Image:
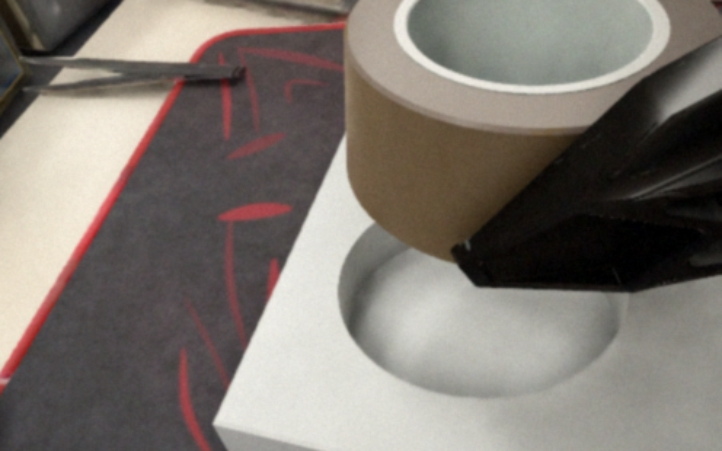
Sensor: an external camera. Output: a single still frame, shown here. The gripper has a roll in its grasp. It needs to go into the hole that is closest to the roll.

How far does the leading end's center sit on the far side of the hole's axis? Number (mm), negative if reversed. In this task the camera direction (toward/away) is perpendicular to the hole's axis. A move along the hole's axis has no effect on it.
-0.5

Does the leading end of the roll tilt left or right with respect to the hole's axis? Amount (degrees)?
7° left

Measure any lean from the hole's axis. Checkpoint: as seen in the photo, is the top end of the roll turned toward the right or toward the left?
right

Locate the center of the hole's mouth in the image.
[474, 279]

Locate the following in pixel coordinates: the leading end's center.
[498, 162]

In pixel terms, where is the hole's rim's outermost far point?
[475, 186]

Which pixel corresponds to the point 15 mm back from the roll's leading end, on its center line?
[513, 81]

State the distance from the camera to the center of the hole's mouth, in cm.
14.1 cm

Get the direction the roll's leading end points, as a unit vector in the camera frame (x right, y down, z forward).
[0.12, 0.65, 0.75]

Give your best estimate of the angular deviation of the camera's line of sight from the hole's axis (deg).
41

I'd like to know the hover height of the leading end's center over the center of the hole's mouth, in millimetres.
29.9

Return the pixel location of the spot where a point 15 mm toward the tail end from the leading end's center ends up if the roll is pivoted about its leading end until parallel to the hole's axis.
[499, 83]

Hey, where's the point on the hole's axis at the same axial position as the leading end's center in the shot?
[472, 161]

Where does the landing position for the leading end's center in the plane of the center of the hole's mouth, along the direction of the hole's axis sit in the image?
[495, 281]
